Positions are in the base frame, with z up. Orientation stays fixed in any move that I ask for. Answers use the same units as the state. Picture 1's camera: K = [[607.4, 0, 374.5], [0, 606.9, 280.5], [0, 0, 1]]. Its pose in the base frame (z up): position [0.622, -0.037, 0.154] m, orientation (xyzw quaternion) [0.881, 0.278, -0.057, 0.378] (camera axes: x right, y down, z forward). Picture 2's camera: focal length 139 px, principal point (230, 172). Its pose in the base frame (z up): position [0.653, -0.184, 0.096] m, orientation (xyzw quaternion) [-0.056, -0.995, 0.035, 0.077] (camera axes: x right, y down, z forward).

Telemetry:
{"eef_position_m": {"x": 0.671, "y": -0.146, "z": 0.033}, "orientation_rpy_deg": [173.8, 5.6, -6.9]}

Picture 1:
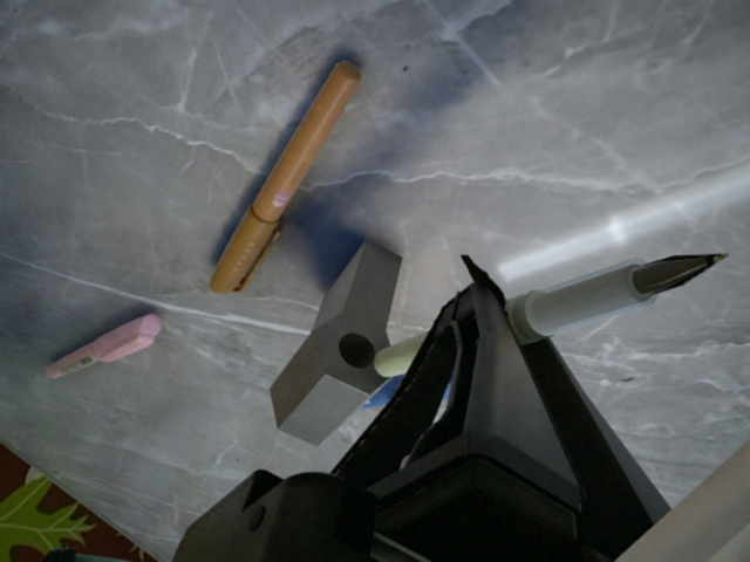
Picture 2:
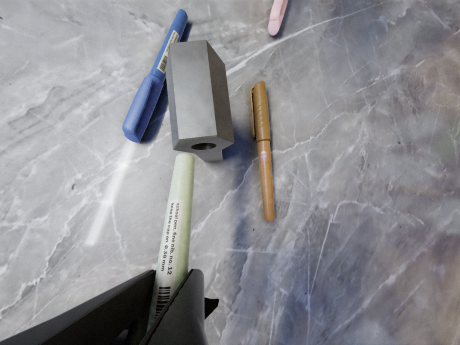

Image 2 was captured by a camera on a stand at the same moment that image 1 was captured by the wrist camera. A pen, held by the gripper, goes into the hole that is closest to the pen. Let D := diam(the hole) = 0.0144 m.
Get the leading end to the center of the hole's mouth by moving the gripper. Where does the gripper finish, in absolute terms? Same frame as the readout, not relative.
{"x": 0.661, "y": -0.151, "z": 0.030}
